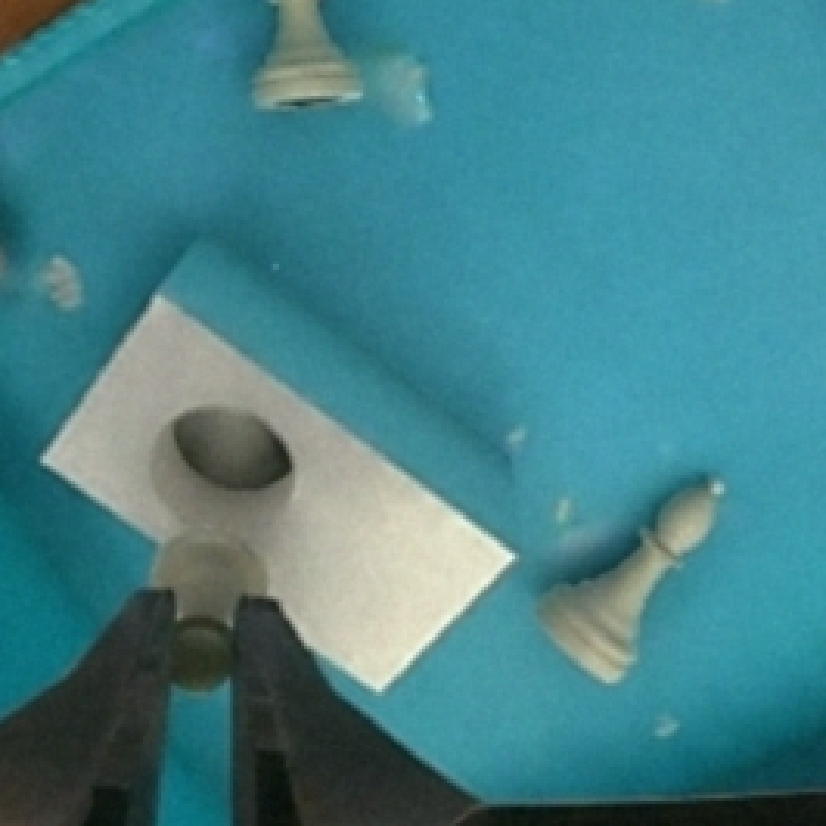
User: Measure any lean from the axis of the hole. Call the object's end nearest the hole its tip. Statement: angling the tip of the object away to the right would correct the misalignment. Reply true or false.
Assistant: true
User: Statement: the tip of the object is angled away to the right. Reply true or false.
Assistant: false
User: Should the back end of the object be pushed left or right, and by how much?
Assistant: Left, 6°
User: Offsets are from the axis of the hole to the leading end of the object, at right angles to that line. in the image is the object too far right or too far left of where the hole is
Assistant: too far right
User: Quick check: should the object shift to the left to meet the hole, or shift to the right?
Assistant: It should shift to the left.
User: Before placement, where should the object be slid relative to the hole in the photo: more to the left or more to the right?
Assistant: It should be slid more to the left.
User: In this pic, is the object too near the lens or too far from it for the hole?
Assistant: Too far
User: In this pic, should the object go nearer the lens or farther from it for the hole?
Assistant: Nearer
